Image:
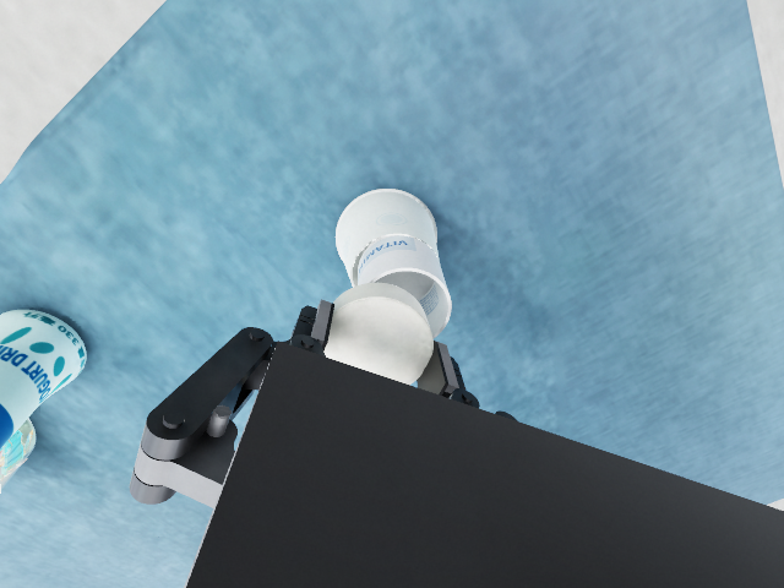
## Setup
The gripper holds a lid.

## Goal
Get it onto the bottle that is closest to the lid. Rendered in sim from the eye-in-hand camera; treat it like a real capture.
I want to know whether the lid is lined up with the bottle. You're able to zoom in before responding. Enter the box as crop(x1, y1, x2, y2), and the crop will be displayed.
crop(230, 220, 480, 470)
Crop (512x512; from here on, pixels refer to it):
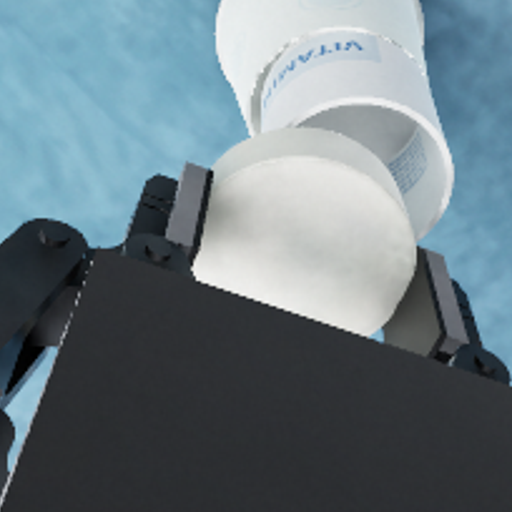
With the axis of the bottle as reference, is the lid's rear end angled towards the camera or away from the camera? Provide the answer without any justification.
Towards
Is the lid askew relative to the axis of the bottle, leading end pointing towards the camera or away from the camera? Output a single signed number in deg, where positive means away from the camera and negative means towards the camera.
4.3
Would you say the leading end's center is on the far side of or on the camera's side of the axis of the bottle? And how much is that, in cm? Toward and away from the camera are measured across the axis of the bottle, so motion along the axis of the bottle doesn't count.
Far side, 0.8 cm
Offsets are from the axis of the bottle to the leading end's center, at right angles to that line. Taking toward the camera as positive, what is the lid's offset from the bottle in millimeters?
-8 mm
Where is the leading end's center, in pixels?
[298, 223]
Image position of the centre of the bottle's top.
[356, 184]
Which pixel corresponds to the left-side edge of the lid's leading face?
[193, 232]
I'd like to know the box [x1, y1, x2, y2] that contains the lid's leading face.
[192, 126, 404, 310]
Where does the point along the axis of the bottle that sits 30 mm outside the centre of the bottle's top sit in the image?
[367, 255]
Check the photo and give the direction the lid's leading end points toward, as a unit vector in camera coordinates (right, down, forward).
[-0.05, -0.42, 0.90]
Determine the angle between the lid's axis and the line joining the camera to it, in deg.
29.8°
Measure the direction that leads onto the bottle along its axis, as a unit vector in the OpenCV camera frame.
[-0.05, -0.49, 0.87]
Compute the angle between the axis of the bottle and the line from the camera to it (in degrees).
32.0°
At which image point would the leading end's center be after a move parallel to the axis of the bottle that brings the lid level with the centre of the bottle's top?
[298, 216]
